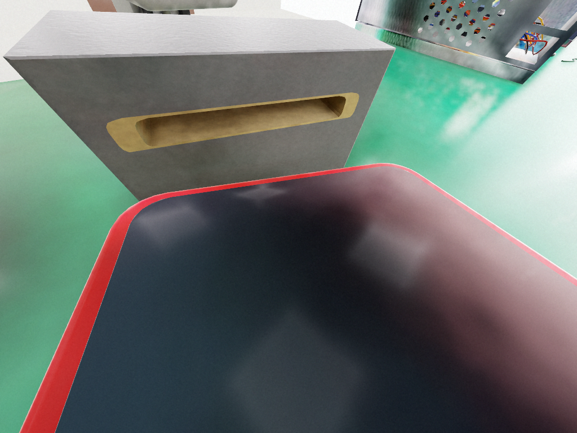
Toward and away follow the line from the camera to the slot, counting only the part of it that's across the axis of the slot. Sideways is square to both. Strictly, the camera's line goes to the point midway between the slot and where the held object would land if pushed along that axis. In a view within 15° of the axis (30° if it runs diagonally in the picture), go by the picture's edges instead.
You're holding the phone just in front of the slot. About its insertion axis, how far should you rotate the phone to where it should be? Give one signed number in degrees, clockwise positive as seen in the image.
-2°

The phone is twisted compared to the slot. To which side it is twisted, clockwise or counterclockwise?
Clockwise

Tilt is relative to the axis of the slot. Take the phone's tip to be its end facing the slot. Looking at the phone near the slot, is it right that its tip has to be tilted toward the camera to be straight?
Yes

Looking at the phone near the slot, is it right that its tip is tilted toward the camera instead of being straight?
No

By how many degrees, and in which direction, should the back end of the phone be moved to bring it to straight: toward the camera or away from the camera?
12°, away from the camera

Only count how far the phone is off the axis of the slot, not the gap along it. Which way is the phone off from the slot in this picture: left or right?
left

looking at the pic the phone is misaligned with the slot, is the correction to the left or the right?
to the right
